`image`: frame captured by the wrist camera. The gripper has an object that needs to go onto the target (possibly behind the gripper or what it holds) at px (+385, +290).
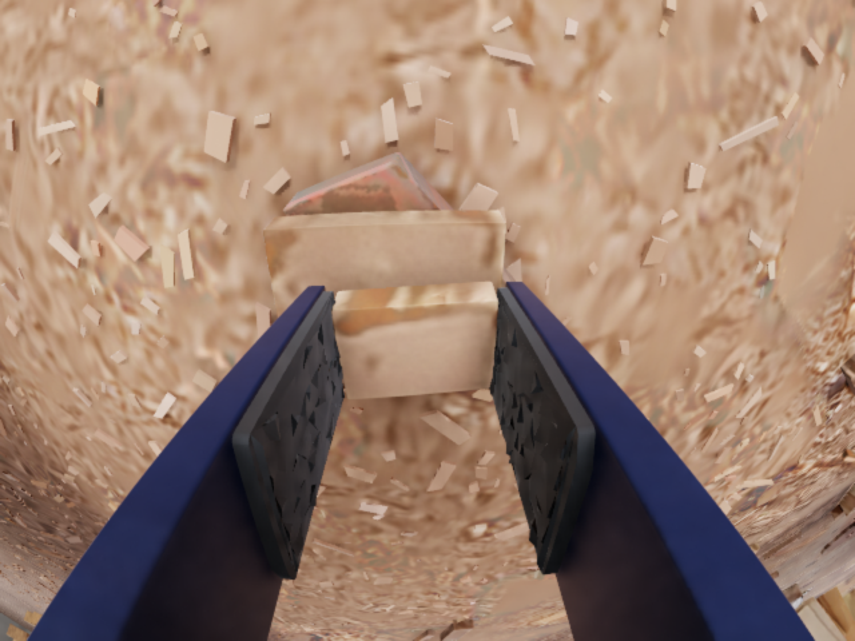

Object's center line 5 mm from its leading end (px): (416,346)
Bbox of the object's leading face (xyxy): [334, 280, 492, 378]
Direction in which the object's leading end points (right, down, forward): [-0.02, -0.53, 0.85]
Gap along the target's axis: 8 mm
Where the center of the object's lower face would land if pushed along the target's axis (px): (416,312)
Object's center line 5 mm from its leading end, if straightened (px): (416,346)

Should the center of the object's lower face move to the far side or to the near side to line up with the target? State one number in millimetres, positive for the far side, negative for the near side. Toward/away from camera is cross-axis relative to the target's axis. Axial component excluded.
-5

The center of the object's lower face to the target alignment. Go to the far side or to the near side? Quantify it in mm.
5 mm to the near side

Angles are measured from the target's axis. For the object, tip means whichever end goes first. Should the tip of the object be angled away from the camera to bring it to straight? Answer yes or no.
no

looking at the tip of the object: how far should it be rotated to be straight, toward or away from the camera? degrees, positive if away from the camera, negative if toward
-2°

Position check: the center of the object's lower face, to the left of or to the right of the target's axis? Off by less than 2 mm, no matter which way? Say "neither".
Right

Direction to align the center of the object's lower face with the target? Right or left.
Left

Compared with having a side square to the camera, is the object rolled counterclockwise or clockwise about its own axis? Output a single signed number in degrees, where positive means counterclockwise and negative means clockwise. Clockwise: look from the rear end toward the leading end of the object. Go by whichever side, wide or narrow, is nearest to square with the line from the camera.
+4

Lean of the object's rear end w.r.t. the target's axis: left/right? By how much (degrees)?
0°

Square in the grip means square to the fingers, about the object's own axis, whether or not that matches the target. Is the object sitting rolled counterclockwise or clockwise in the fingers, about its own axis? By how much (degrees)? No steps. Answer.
3° counterclockwise
